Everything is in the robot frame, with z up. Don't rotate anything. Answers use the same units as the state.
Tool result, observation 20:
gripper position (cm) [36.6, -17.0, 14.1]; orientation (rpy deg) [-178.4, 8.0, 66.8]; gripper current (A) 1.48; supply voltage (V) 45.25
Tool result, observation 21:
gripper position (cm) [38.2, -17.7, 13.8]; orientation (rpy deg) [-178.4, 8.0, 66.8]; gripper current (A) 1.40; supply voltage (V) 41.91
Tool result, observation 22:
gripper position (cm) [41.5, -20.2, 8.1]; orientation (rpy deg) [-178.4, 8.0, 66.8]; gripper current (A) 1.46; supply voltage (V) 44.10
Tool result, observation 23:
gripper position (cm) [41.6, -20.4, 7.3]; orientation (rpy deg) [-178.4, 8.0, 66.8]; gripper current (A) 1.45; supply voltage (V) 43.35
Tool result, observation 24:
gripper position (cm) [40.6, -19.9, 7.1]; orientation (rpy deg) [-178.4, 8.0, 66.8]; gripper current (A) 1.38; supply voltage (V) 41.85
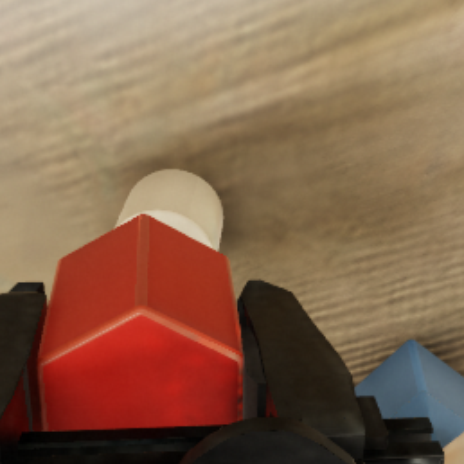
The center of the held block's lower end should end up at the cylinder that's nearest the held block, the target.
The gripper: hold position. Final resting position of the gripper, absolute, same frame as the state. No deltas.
[40.6, -19.9, 7.1]
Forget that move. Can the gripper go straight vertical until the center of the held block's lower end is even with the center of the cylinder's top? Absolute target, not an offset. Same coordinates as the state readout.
[40.6, -19.9, 4.4]
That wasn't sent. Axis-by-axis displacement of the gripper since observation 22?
[-0.9, 0.3, -1.0]
